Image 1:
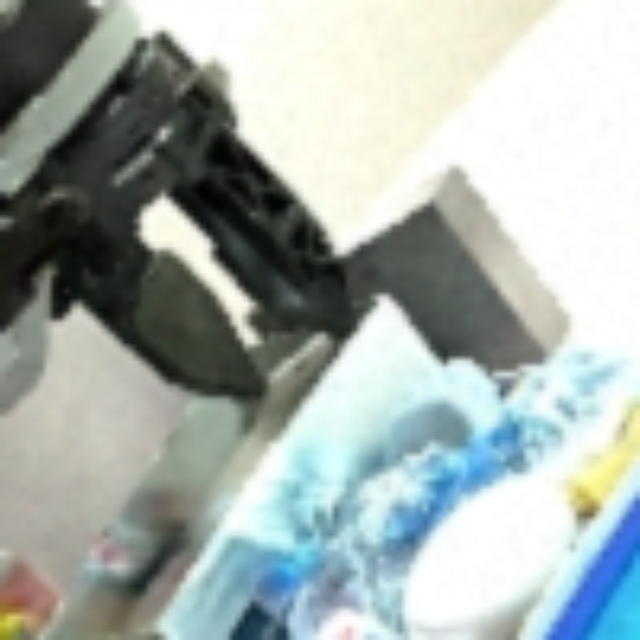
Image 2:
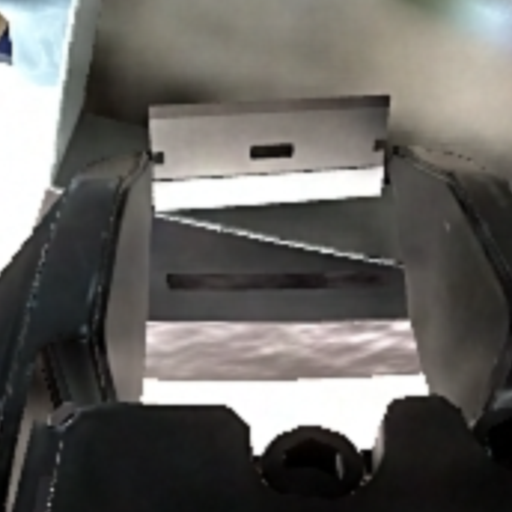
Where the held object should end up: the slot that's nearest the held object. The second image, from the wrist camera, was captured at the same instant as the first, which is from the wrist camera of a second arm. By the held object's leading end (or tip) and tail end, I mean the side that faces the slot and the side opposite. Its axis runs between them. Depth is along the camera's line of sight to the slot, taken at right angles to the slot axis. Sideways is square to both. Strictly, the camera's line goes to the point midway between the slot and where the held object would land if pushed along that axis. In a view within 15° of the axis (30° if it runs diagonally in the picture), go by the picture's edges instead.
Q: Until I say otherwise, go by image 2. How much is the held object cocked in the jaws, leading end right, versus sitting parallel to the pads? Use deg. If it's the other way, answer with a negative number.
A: 1
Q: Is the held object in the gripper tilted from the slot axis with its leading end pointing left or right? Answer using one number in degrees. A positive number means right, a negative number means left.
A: 0
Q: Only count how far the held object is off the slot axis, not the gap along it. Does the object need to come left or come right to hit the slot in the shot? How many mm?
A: Right, 2.2 mm
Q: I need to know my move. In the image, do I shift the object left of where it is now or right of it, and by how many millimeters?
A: Right of it, 2.2 mm
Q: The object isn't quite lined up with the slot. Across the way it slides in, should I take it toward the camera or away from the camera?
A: toward
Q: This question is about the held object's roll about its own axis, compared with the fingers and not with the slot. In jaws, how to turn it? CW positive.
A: +6°
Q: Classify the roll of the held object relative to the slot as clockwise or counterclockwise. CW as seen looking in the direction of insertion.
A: Counterclockwise
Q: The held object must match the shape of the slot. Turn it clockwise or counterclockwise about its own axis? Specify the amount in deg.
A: Clockwise, 7°
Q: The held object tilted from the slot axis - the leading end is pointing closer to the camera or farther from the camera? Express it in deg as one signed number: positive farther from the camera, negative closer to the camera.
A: -6
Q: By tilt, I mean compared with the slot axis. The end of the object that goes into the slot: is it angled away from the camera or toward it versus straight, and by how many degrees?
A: Toward the camera, 6°
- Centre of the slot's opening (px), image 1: [329, 298]
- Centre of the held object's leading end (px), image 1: [312, 341]
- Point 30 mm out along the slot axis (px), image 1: [286, 369]
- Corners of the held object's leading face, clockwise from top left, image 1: [275, 371], [349, 308], [352, 310], [277, 373]
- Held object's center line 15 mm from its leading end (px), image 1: [294, 381]
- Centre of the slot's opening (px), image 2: [279, 281]
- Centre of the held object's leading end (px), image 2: [269, 202]
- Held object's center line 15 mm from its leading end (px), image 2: [272, 124]
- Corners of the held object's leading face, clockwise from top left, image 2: [154, 208], [378, 192], [380, 195], [155, 211]
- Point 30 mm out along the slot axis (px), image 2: [285, 151]
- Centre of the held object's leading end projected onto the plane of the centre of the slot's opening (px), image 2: [267, 274]
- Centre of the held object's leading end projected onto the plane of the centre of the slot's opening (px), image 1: [338, 300]
